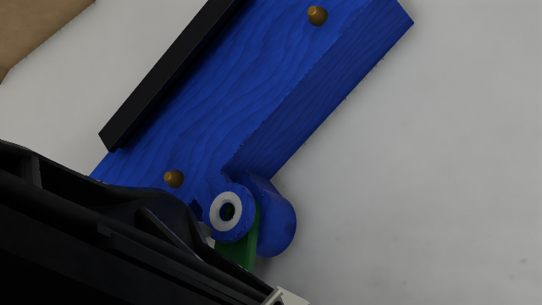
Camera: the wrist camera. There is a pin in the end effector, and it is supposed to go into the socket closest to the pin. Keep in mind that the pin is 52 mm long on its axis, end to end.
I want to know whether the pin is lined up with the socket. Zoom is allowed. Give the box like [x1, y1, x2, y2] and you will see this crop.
[150, 160, 260, 270]
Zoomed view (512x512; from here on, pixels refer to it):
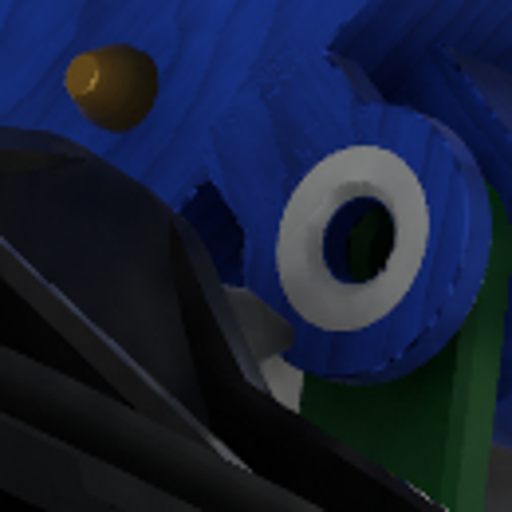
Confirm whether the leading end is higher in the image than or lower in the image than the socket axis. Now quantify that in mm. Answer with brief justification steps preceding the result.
Leading end at x=284, y=336, socket at x=351, y=237
Gap along the axis ≈ 2.8 mm
Pushed straight in, it lands at x=304, y=342
Its miss has a component of 113.3 px down in the image
Scale that way ≈ 11.89 px/mm
Offset = 113.3 / 11.89 = 9.5 mm
So: Lower, 9.5 mm
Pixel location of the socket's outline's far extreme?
x=313, y=227
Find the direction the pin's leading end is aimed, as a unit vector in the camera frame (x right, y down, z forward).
[0.51, 0.19, 0.84]
